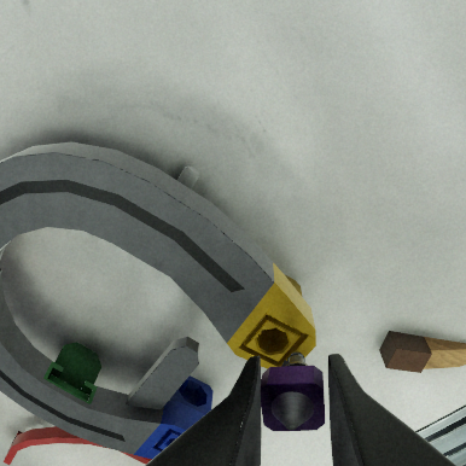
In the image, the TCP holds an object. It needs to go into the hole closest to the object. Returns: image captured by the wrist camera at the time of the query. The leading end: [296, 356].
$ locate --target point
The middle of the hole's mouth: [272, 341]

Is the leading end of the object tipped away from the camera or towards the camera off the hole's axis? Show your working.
If it were straight, the object would be seen about 41° from end-on
It's seen about 32° from end-on
Its tail end leans 41 - 32 = 9° towards the camera, so its leading end points away from the camera
=> Away
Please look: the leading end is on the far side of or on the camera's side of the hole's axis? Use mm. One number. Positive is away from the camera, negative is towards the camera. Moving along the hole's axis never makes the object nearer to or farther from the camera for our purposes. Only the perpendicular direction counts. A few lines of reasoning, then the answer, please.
Leading end at [296, 356], hole at [272, 341]
Gap along the axis ≈ 2.2 mm
Pushed straight in, it lands at [296, 353]
Its miss has a component of 13.4 px away from the camera
Scale that way ≈ 1.9 px/mm
Offset = 13.4 / 1.9 = 7.1 mm
=> 7.1
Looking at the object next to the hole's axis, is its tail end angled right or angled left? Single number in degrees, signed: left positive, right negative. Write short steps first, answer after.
Leading end at [296, 356]
30 mm back along its center line: [293, 401]
If it were straight, that would be at [303, 410]
The difference has a component of 9.7 px left
At about 2.92 px/mm, that's 9.7 / 2.92 = 3.3 mm
Its tail end leans asin(3.3 / 30) = 6° that way, so its leading end points right
=> 6
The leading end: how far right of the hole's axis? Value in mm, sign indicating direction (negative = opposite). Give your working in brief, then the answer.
Leading end at [296, 356], hole at [272, 341]
Gap along the axis ≈ 2.2 mm
Pushed straight in, it lands at [296, 353]
Its miss has a component of 21.9 px right
Scale that way ≈ 2.51 px/mm
Offset = 21.9 / 2.51 = 8.7 mm
=> 8.7
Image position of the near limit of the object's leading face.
[296, 349]
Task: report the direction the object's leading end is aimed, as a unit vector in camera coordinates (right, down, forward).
[0.05, -0.19, 0.98]
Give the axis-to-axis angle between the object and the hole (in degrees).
11°
